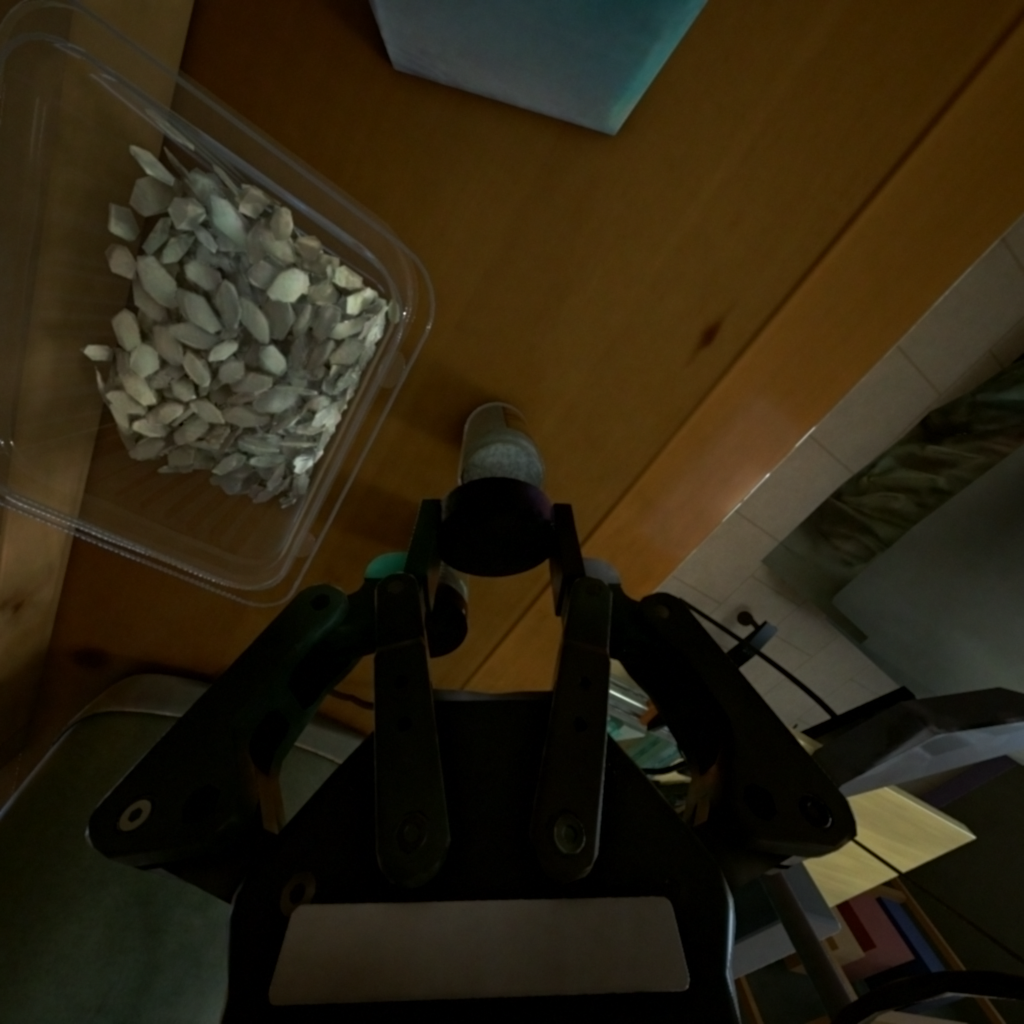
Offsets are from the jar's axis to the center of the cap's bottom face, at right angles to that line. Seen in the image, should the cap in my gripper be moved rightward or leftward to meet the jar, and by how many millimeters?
Rightward, 4.3 mm
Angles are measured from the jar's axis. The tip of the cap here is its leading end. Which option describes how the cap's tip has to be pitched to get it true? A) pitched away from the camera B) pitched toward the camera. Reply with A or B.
A
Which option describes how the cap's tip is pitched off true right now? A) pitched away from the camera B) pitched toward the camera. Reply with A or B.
B
